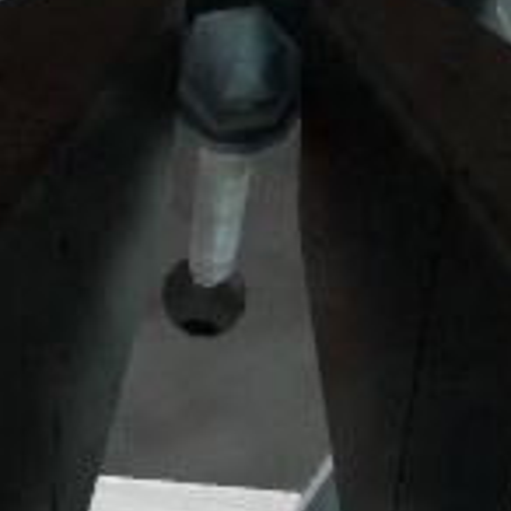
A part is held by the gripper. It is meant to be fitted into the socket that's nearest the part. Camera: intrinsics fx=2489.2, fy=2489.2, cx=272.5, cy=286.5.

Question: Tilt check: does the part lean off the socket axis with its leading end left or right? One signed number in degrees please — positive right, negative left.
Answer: 0
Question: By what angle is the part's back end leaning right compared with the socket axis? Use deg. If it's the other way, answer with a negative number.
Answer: 0
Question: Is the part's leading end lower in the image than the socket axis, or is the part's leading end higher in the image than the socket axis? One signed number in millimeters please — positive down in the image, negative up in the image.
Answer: 1.7
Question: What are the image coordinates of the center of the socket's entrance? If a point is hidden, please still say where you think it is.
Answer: (204, 295)
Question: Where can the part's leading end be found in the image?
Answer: (211, 263)
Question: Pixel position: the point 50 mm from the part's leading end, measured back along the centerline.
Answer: (232, 102)
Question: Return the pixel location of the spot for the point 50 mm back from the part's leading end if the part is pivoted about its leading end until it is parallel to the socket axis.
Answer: (233, 107)
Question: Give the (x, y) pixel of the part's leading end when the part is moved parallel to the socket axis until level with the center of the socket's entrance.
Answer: (204, 311)
